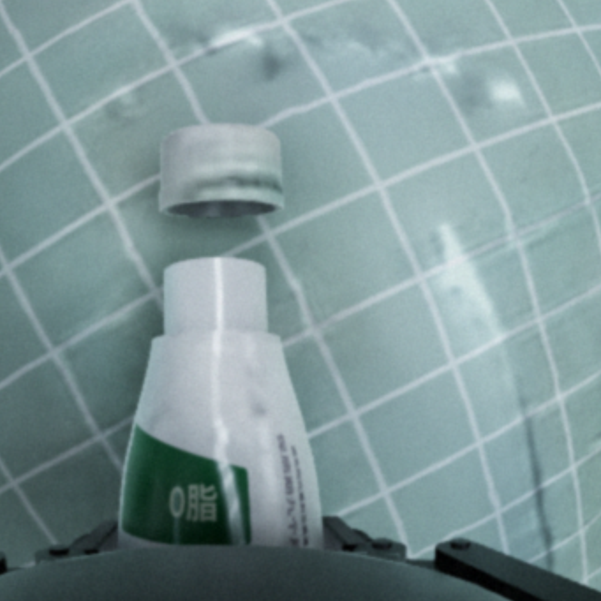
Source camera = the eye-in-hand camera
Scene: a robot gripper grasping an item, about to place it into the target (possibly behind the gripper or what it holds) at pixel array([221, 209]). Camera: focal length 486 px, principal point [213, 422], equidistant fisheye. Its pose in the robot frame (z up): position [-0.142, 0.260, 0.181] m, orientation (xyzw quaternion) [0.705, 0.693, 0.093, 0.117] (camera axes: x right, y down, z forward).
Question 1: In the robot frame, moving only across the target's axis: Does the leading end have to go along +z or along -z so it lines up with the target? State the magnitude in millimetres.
Unclear from this view: somewhere between 13.0 mm -z and 3.0 mm +z. I'd look again from closer, or from another side.

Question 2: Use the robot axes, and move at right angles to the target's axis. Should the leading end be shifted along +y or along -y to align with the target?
+y

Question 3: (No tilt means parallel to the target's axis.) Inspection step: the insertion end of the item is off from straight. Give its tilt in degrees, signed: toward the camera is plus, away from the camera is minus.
-14°

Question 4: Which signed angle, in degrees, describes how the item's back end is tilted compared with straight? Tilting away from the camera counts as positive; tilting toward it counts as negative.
-14°

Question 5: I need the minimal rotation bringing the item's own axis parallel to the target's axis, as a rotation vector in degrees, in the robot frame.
[0, 14, -1]

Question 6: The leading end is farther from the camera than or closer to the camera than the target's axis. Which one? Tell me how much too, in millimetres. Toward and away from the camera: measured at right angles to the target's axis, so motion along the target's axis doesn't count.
Can't tell exactly from this view: probably between 17.0 mm closer and 2.0 mm closer. I'd look again from closer, or from another side.

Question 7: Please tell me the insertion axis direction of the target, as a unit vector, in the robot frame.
[-1.00, 0.00, -0.01]

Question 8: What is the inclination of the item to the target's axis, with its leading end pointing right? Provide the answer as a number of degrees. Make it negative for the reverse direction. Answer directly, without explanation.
0

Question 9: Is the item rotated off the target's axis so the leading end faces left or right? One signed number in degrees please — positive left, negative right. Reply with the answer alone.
0

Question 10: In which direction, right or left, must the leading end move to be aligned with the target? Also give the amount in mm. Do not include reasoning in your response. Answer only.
Right, 2.6 mm

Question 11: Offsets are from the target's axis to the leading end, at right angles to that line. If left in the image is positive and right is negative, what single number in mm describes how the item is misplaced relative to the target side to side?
+2.6 mm

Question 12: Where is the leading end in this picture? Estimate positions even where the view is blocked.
[214, 271]

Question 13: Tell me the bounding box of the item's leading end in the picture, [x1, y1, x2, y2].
[163, 257, 265, 283]

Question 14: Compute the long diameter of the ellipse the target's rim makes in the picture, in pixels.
111 px

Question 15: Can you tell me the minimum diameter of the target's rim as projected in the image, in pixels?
16 px

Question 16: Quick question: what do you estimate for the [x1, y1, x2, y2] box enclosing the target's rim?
[166, 200, 277, 216]

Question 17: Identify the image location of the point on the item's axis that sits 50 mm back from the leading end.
[218, 440]

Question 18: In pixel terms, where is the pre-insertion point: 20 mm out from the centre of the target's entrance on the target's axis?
[223, 273]

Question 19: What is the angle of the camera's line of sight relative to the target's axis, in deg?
81°

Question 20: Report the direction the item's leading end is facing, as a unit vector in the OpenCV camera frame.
[-0.02, -1.00, -0.05]

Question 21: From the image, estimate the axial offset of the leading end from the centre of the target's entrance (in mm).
19.5 mm

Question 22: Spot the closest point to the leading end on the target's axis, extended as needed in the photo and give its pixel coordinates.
[223, 271]

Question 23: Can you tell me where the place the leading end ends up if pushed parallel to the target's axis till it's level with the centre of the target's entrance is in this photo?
[213, 207]

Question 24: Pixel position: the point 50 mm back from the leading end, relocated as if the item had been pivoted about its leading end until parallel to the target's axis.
[217, 432]
